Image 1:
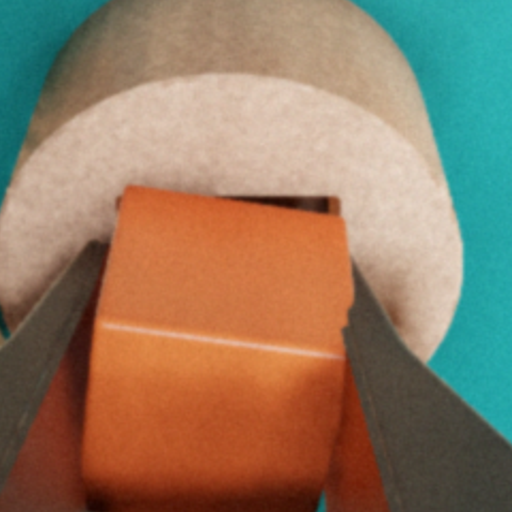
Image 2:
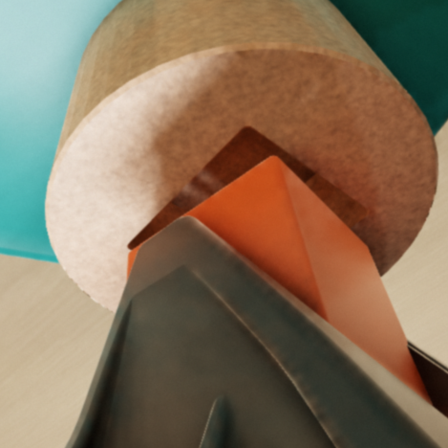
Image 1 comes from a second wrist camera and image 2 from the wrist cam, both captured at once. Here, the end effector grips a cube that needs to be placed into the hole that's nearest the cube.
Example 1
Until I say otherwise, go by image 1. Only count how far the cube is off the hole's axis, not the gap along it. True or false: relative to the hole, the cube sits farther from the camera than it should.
False

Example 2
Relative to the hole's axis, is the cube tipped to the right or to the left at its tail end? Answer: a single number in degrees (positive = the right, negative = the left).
-1

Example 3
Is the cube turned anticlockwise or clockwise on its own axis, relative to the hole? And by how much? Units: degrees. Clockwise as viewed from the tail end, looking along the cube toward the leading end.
9° clockwise

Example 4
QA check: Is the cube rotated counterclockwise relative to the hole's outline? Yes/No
No

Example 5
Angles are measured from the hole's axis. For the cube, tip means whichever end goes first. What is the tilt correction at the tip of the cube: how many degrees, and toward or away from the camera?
2° toward the camera

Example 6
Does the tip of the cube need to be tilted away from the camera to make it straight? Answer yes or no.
no
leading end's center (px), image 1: [219, 288]
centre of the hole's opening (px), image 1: [229, 286]
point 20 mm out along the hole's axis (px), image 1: [226, 385]
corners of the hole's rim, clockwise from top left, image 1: [114, 195], [341, 196], [330, 367], [128, 367]
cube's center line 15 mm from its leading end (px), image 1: [215, 358]
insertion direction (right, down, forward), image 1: [-0.03, -0.56, 0.83]
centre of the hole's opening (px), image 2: [250, 229]
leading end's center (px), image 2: [252, 247]
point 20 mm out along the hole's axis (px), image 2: [273, 332]
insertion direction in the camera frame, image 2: [-0.14, -0.64, 0.75]
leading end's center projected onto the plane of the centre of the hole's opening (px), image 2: [249, 237]
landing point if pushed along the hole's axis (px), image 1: [220, 277]
